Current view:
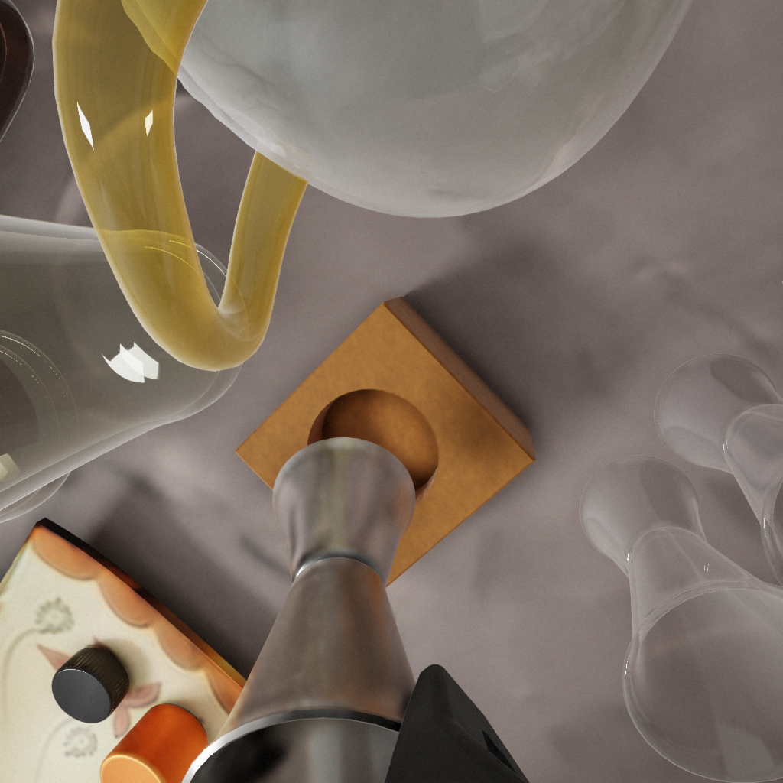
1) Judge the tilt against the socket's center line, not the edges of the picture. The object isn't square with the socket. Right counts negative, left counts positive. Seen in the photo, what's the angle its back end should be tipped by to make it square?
11°
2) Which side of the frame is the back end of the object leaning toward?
Right
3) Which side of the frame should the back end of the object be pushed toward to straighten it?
Left
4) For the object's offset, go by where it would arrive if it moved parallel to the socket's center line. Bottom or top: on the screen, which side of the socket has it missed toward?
bottom
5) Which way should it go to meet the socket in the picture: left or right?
Right
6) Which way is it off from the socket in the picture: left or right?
Left
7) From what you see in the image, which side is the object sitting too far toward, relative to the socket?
The left
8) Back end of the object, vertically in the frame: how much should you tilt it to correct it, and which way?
12°, up
